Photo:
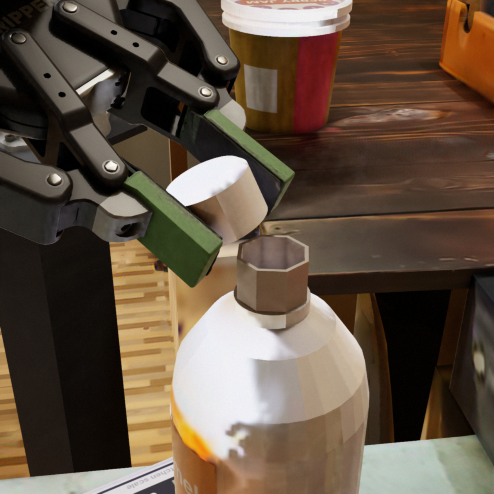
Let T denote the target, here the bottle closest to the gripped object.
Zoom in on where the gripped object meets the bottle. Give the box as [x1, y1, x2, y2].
[110, 90, 350, 330]
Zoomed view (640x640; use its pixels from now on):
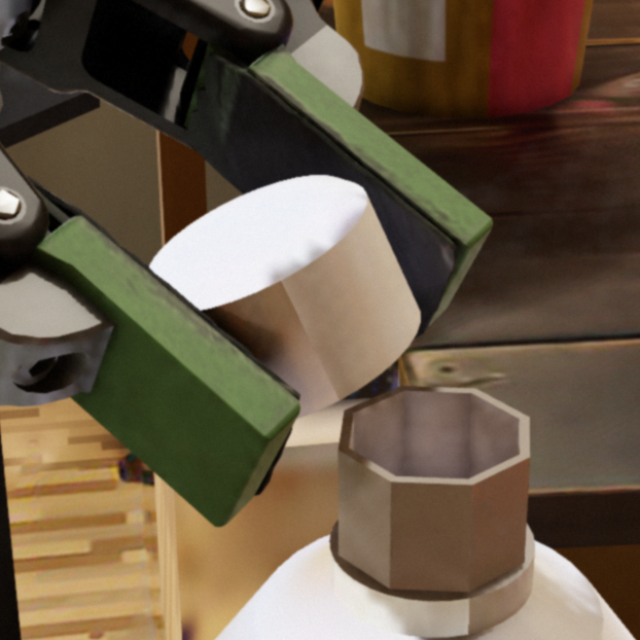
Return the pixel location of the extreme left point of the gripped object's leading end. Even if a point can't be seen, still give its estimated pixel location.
[199, 401]
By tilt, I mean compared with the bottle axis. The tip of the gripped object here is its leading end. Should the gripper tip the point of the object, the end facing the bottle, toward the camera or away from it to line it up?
Away from it
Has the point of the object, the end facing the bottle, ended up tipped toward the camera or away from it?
Toward the camera
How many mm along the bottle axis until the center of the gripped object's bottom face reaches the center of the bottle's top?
8 mm
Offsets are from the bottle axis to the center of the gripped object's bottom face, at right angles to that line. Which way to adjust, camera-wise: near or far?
Near.
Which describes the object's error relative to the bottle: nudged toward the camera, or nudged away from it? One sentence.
It's nudged away from the camera.
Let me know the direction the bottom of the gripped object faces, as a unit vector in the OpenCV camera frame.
[0.39, 0.81, 0.43]
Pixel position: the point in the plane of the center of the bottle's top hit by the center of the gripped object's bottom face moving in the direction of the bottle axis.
[309, 412]
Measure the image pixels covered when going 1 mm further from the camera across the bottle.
3.8
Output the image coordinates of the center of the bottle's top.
[434, 433]
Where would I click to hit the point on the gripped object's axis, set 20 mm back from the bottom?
[247, 234]
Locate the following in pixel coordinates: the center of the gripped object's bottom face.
[309, 359]
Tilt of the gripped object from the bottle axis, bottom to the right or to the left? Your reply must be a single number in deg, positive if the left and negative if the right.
-23
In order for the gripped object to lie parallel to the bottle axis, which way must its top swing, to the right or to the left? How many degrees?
Right, 23°
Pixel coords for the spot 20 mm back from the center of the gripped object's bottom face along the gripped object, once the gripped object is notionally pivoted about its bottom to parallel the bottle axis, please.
[307, 225]
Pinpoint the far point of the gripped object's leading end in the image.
[314, 307]
